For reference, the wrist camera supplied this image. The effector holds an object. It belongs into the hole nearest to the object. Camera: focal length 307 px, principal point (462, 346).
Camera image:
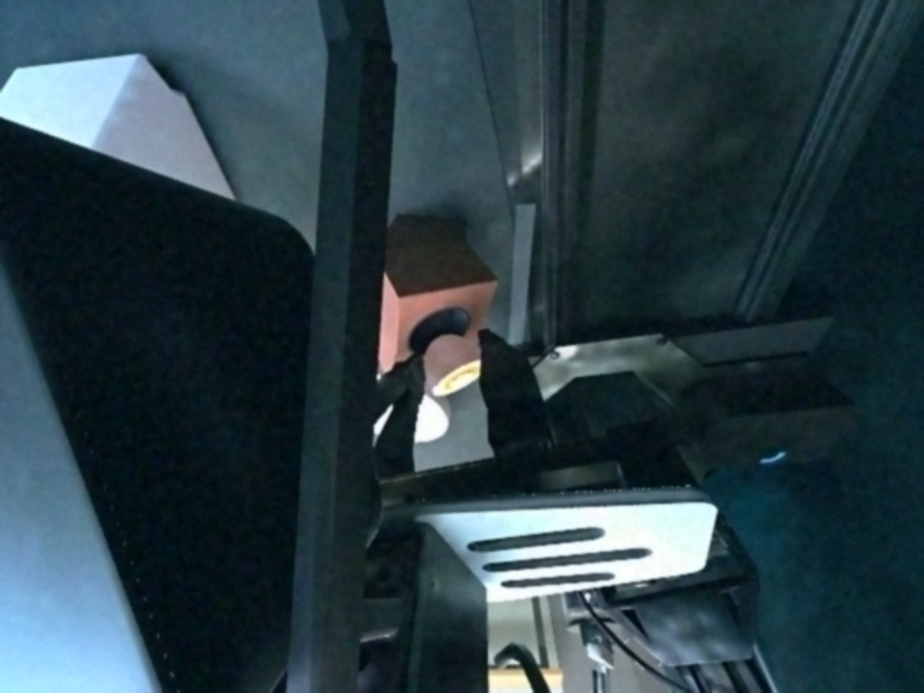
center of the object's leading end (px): (438, 339)
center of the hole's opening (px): (439, 333)
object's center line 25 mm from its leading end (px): (457, 373)
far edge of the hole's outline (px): (448, 348)
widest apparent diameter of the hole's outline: 64 px
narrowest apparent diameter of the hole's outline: 37 px
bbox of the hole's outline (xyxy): [409, 309, 468, 355]
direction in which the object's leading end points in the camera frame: [-0.48, -0.79, 0.37]
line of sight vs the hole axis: 55 degrees
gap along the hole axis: 0.8 mm
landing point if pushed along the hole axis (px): (437, 338)
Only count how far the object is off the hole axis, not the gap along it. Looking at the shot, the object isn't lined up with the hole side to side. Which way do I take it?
Right
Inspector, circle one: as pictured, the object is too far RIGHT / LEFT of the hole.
Left
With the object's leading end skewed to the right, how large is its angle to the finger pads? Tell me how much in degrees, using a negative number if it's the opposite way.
-20
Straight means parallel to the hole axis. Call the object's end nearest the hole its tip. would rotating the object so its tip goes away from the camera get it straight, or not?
yes
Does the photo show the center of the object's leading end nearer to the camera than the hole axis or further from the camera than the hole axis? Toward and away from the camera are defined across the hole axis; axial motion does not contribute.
further
